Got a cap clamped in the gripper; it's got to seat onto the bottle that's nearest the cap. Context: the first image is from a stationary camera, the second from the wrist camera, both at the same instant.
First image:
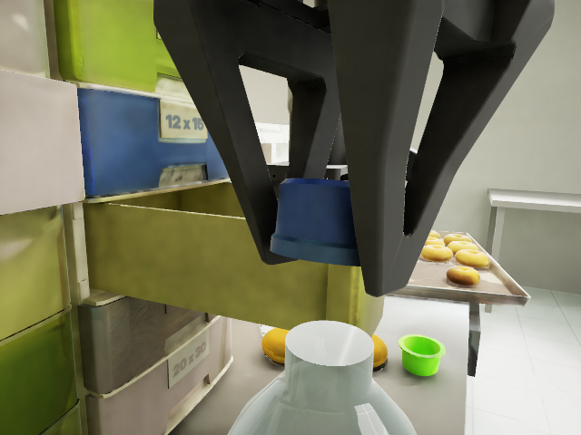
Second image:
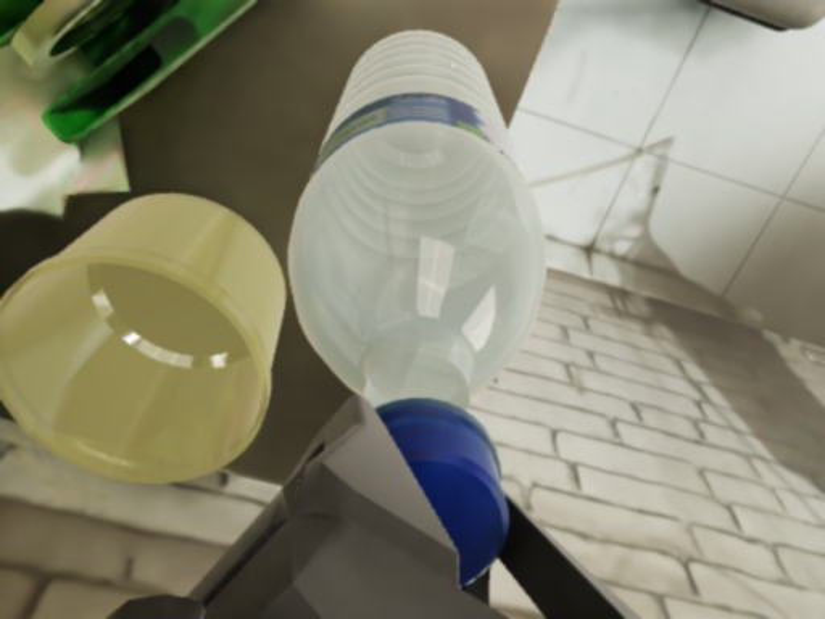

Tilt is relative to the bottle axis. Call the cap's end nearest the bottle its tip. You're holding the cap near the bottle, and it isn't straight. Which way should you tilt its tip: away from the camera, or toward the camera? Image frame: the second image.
toward

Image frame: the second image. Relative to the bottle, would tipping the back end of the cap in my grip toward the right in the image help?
No

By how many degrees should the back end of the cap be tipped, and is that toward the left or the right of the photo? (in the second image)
3°, toward the left.
